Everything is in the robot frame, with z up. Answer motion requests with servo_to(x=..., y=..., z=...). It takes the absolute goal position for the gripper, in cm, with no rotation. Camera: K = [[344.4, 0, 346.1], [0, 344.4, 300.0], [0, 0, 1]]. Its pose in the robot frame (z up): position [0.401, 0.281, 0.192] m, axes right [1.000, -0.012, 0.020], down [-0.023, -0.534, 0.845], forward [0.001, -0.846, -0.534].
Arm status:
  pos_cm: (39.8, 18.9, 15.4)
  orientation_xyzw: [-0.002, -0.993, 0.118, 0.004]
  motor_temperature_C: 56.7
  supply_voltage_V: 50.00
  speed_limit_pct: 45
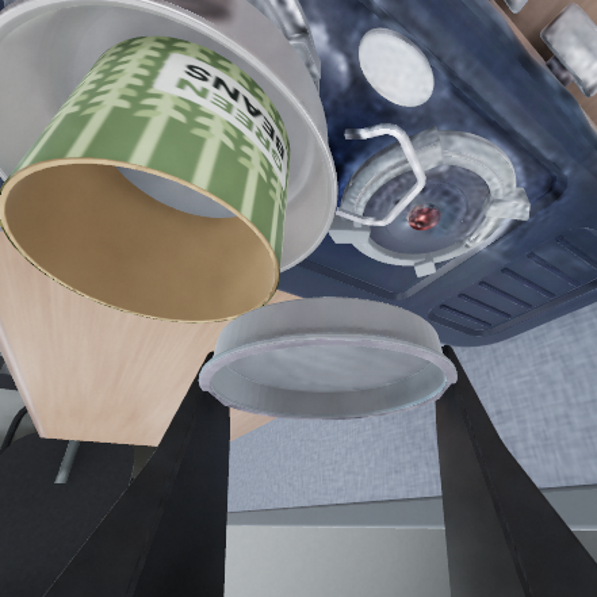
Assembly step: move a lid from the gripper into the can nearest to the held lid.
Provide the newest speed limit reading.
45%
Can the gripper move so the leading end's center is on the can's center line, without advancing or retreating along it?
servo_to(x=35.4, y=20.7, z=15.4)
